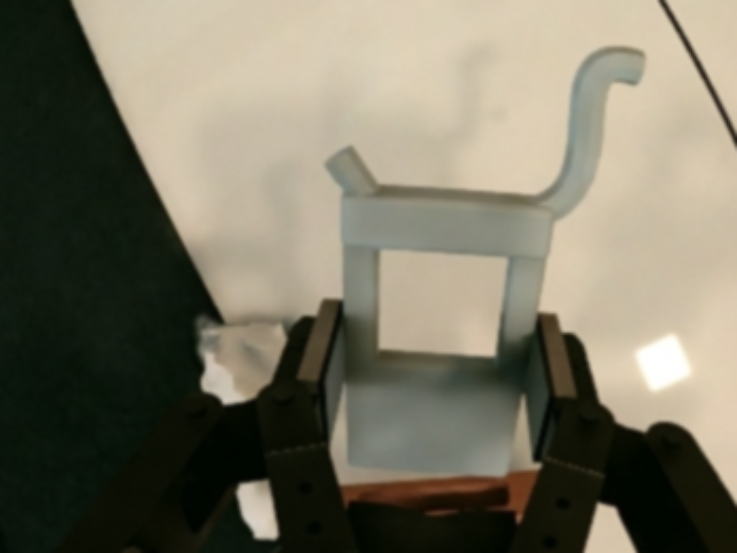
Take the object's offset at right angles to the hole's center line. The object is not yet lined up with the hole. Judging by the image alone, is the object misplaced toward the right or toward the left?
Toward the right
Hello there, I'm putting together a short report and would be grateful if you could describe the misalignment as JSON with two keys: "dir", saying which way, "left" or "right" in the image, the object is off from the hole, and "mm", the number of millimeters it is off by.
{"dir": "right", "mm": 1.6}
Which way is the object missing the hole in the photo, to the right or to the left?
It's missing it to the right.
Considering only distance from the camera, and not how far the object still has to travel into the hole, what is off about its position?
It is too close to the camera
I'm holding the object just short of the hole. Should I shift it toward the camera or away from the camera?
I should shift it away from the camera.
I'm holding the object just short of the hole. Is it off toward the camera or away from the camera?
It's off toward the camera.
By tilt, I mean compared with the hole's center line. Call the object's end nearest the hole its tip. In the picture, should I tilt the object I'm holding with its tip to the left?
No
